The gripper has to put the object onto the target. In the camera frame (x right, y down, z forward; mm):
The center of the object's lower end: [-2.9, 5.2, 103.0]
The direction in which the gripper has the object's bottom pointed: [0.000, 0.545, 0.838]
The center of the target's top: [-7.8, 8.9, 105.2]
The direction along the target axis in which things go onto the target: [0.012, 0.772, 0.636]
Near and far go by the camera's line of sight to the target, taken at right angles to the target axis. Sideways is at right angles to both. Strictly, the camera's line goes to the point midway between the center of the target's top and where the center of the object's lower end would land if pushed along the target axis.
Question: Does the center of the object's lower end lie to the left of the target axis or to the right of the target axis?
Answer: Right
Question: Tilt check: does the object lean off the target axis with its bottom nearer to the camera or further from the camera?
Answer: Further
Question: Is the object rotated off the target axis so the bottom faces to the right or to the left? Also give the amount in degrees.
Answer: Right, 1°
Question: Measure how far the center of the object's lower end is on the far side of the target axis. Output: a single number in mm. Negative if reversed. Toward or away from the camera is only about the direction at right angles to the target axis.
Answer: 0.2
